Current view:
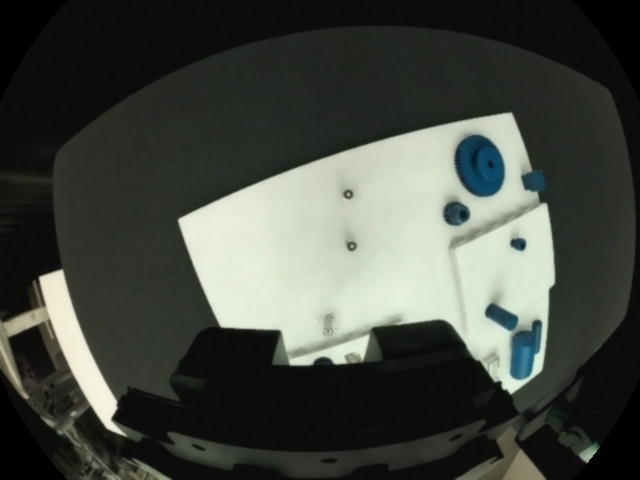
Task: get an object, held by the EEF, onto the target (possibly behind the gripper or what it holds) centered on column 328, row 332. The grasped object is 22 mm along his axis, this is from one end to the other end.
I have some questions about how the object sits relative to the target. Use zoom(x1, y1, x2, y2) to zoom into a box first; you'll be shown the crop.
zoom(270, 290, 370, 390)
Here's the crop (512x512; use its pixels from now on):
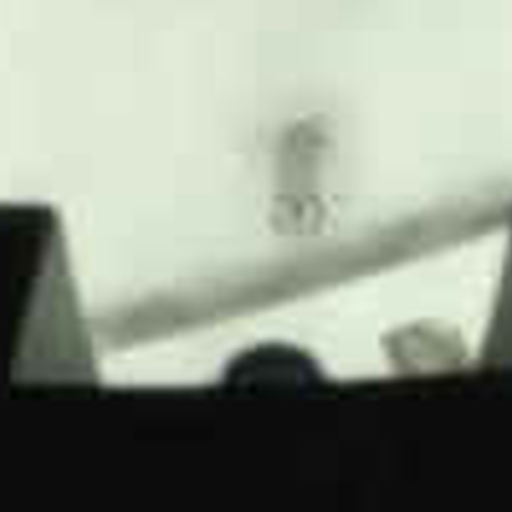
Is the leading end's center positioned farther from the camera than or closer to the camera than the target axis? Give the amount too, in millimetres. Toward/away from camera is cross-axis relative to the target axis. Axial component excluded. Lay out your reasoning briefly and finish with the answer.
Leading end at x=272, y=381, target at x=298, y=216
Gap along the axis ≈ 45.6 mm
Pushed straight on, it lands at x=267, y=227
Its miss has a component of 9.5 px farther from the camera
Scale that way ≈ 5.18 px/mm
Offset = 9.5 / 5.18 = 1.8 mm
Answer: farther, 1.8 mm
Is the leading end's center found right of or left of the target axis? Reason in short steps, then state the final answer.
Leading end at x=272, y=381, target at x=298, y=216
Gap along the axis ≈ 45.6 mm
Pushed straight on, it lands at x=267, y=227
Its miss has a component of 31.3 px left
Scale that way ≈ 6.0 px/mm
Offset = 31.3 / 6.0 = 5.2 mm
Answer: left
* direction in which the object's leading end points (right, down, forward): [-0.01, -0.14, 0.99]
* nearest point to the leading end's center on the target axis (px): x=310, y=368
